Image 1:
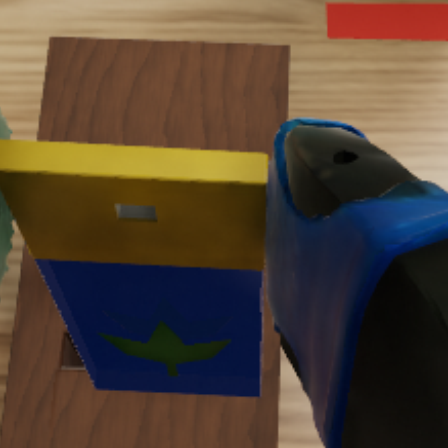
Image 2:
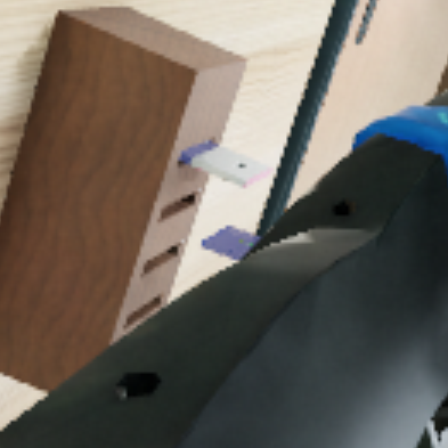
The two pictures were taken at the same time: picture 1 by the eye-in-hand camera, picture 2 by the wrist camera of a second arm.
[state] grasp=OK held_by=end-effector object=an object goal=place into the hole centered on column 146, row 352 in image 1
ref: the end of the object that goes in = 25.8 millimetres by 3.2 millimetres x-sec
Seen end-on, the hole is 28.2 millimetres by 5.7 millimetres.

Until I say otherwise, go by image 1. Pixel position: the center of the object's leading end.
[178, 384]

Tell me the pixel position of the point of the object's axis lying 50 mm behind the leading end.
[152, 263]

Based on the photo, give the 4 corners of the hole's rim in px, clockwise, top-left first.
[62, 331], [231, 336], [230, 373], [58, 368]

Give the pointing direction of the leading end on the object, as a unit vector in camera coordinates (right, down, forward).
[-0.04, 0.42, 0.90]

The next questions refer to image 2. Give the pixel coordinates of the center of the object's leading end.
[214, 235]

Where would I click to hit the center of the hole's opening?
[178, 206]

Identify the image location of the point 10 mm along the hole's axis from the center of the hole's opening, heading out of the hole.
[202, 216]

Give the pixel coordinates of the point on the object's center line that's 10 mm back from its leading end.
[237, 244]

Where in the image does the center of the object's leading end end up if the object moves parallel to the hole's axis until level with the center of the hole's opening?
[180, 221]

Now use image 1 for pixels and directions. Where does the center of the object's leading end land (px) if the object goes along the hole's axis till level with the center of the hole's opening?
[185, 403]

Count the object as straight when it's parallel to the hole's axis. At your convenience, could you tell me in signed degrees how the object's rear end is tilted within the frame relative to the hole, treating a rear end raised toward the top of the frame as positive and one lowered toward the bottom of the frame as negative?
+3°

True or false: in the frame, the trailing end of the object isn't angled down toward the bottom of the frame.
True

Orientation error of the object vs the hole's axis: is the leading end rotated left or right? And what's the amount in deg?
Left, 1°

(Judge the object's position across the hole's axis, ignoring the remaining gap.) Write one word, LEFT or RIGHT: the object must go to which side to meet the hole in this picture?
LEFT

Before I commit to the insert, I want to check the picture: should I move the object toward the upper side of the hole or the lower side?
Move it toward the upper side in the picture.

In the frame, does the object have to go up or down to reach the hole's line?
It has to go up in the frame.

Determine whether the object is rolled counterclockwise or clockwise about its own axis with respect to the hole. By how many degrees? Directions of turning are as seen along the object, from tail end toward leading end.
Clockwise, 1°
